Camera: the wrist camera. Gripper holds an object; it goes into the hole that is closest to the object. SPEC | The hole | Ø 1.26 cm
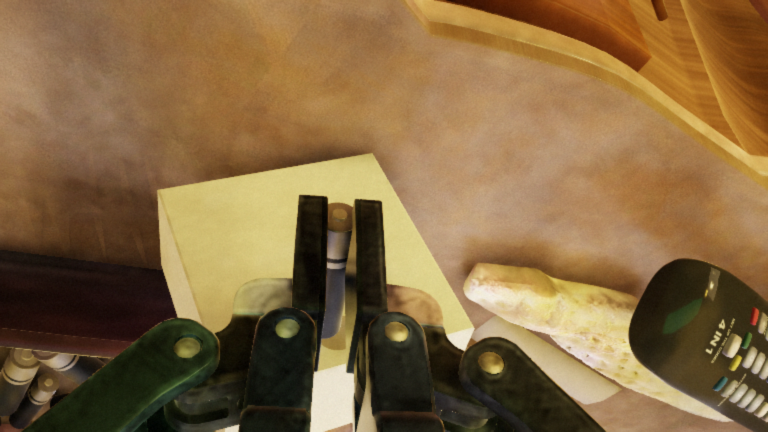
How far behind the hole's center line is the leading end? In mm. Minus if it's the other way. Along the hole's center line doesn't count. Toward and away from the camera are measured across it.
-4.2
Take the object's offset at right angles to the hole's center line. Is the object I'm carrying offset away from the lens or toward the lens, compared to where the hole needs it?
It's offset toward the lens.
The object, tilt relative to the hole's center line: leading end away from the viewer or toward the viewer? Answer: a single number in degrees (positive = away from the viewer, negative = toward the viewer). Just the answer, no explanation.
-2
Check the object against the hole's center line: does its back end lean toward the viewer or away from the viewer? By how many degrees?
2 deg away
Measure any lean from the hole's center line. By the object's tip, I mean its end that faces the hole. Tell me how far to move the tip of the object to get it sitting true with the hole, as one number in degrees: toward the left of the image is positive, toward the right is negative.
2°
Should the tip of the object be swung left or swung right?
It should be swung left.
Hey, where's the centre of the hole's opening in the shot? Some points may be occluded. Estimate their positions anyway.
[336, 331]
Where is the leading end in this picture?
[322, 325]
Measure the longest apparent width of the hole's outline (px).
43
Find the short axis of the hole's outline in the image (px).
36
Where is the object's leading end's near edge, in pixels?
[319, 339]
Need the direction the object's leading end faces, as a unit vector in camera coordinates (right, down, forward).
[-0.15, 0.70, 0.70]
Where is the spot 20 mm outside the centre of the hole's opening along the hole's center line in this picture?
[345, 290]
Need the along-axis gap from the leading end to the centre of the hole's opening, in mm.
7.8
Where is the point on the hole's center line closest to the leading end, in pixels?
[339, 316]
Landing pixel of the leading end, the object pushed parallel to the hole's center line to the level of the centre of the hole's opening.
[319, 340]
